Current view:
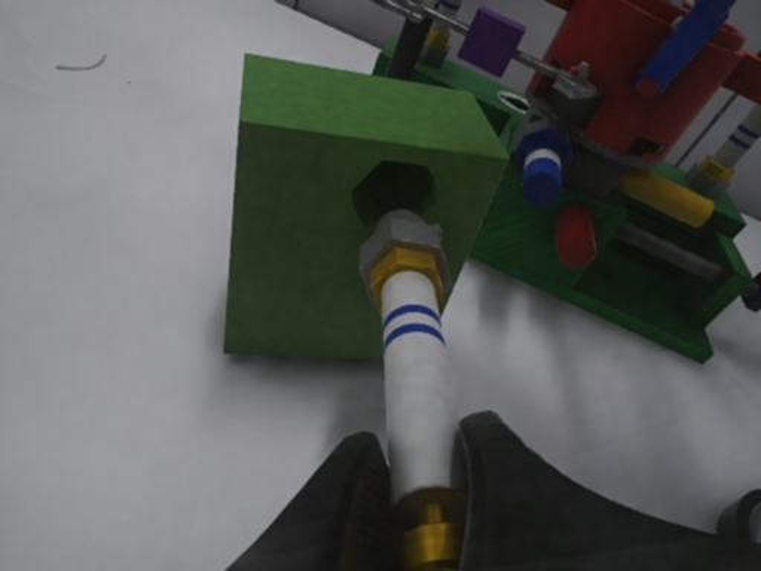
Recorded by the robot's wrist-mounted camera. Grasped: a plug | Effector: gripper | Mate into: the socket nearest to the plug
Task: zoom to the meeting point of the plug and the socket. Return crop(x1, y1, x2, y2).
crop(320, 60, 760, 500)
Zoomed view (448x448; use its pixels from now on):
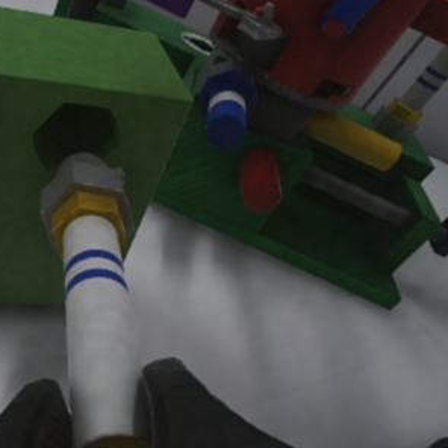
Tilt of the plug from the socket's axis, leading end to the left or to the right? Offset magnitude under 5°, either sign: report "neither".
neither
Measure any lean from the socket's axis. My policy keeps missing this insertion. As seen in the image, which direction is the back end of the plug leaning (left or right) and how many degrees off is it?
Left, 4 degrees
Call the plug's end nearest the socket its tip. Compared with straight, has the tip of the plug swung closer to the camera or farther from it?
farther
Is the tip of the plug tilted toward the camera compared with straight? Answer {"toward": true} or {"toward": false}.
{"toward": false}
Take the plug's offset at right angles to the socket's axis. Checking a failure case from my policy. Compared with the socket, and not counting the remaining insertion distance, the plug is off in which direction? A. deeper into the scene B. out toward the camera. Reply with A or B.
A
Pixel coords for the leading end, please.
[82, 173]
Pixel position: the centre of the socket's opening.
[76, 139]
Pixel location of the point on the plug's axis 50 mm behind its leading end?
[94, 274]
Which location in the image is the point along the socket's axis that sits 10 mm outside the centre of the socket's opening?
[82, 159]
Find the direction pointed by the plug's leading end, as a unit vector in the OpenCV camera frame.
[-0.02, -0.54, 0.84]
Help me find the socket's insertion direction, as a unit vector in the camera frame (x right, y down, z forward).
[-0.14, -0.68, 0.71]
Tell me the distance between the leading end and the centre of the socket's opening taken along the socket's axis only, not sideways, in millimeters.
8.3 mm
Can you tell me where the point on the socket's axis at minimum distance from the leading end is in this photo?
[81, 156]
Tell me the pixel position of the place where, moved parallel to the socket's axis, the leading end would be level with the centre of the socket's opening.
[77, 157]
